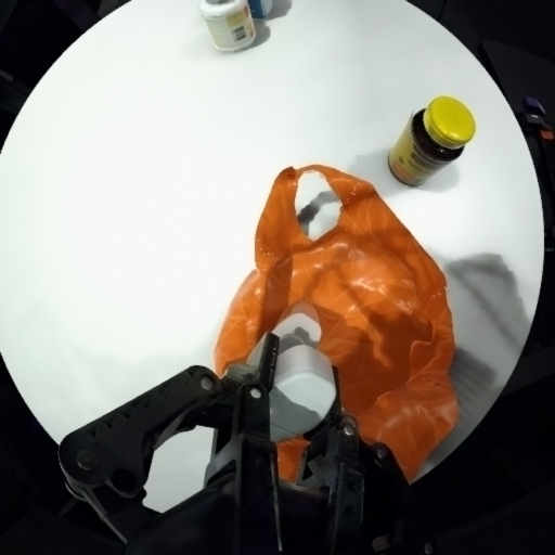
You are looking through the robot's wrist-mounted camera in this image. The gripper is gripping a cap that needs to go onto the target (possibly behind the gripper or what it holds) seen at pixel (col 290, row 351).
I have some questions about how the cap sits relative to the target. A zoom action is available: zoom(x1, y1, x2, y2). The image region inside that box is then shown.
zoom(220, 320, 380, 480)
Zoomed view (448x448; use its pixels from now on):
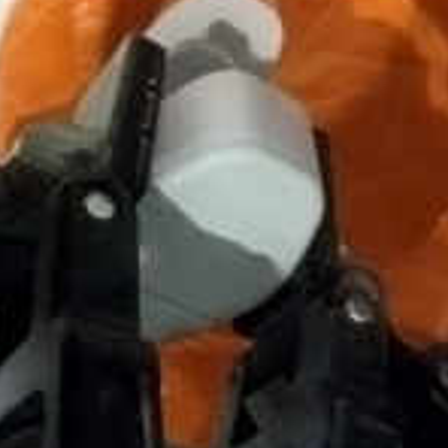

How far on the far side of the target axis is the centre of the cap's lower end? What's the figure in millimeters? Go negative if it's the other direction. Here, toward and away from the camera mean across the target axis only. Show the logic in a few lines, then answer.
Leading end at (196, 175), target at (195, 89)
Gap along the axis ≈ 36.8 mm
Pushed straight on, it lands at (204, 113)
Its miss has a component of 22.5 px to the far side
Scale that way ≈ 4.36 px/mm
Offset = 22.5 / 4.36 = 5.2 mm
Answer: 5.2

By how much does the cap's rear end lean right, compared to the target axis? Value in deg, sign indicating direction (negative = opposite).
5

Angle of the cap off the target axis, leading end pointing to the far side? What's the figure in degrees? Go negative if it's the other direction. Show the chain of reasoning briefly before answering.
If it were straight, the cap would be seen about 22° from end-on
It's seen about 40° from end-on
Its rear end leans 40 - 22 = 18° to the far side, so its leading end points to the near side
Answer: -18

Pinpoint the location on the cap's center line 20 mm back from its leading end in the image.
(195, 256)
